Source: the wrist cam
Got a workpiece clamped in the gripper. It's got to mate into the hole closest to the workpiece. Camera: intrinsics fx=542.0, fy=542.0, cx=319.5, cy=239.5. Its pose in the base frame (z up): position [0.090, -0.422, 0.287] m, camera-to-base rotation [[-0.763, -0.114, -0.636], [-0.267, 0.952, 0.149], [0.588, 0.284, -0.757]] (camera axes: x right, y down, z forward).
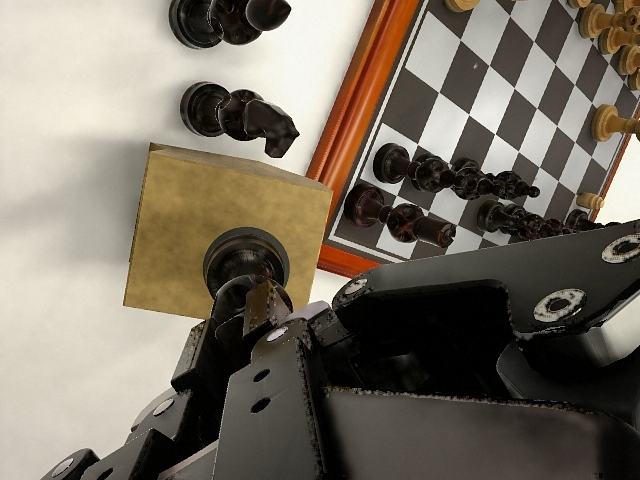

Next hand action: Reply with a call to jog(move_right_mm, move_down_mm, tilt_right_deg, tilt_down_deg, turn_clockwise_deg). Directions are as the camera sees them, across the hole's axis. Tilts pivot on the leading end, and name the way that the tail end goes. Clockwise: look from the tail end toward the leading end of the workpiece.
jog(0.1, 6.2, -2, -5, 0)
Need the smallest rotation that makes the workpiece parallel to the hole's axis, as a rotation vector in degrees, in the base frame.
[3, 4, -2]
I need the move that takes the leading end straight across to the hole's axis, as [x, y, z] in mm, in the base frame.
[-1.5, 5.9, 0.9]
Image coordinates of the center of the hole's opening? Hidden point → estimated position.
(246, 269)
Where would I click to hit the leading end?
(245, 271)
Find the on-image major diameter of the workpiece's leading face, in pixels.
79
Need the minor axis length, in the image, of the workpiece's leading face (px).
74
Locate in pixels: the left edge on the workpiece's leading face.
(205, 273)
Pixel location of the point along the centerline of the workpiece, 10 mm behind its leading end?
(246, 280)
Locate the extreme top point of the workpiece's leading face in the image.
(244, 233)
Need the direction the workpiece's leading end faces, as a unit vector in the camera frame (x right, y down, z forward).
[-0.16, -0.27, 0.95]
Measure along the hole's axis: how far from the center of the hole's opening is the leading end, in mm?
Can't tell exactly when looking along the axis: probably 14 to 39 mm. A look from the side would help.
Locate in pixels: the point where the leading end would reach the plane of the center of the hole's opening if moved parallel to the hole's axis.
(246, 255)
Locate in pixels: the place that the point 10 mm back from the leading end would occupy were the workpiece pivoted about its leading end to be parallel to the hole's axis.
(244, 278)
